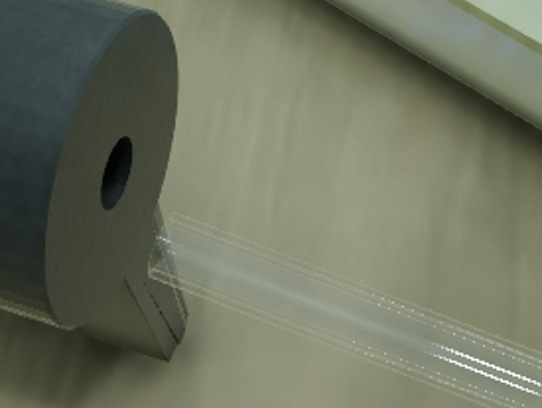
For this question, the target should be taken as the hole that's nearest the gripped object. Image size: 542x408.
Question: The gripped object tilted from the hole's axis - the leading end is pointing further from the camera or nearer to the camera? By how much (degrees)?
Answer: 6° nearer
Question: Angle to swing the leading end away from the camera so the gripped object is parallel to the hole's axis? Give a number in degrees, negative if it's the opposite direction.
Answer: 6
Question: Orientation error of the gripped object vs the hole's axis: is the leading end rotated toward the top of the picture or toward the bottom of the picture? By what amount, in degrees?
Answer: 4° up
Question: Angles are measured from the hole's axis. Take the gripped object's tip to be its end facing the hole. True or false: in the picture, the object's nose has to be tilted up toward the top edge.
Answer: False
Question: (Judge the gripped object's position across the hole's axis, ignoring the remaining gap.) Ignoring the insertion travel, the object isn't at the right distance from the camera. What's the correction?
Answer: Move it farther from the camera.
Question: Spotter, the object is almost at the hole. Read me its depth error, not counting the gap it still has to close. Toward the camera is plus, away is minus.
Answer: +4.6 mm
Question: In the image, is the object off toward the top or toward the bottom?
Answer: Bottom
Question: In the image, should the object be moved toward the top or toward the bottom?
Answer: Top
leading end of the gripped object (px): [160, 244]
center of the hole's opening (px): [116, 173]
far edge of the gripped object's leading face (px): [166, 245]
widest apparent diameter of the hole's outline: 77 px
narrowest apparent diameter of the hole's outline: 25 px
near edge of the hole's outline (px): [104, 169]
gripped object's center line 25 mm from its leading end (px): [330, 309]
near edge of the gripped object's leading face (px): [153, 243]
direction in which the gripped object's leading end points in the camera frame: [-0.93, -0.36, 0.04]
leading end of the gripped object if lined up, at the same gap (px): [184, 193]
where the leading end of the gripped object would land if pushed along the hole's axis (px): [91, 223]
